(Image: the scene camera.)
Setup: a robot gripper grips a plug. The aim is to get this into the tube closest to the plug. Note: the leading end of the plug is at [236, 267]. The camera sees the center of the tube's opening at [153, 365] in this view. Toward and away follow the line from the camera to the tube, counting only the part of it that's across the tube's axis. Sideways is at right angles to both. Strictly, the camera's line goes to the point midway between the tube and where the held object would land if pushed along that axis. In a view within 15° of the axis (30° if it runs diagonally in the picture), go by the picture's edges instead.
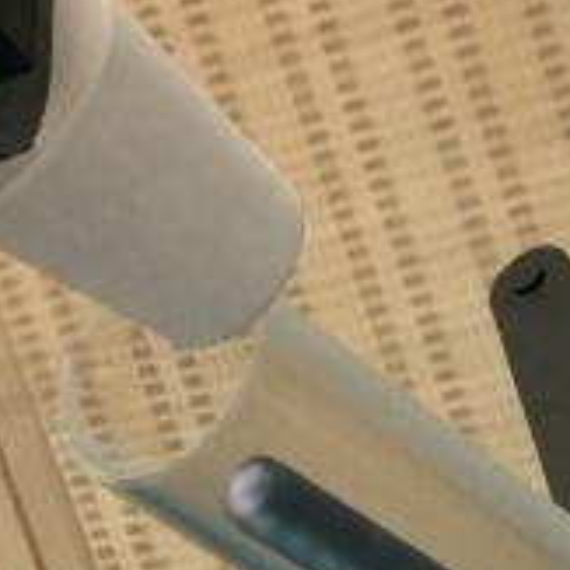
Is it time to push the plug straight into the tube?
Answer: No. Tilt the plug's tail end 9° nearer to the camera, pivoting on its leading end. Shift the plug 10.0 mm toward the bottom of the picture and 7.0 mm further from the camera. Then slide it straight in.
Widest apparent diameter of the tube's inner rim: 232 px
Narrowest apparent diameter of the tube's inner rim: 155 px
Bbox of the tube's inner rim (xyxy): [63, 261, 247, 470]
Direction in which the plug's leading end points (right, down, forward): [0.67, 0.41, 0.62]
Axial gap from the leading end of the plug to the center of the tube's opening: 5.4 mm
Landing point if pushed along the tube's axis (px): [276, 298]
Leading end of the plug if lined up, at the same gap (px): [112, 335]
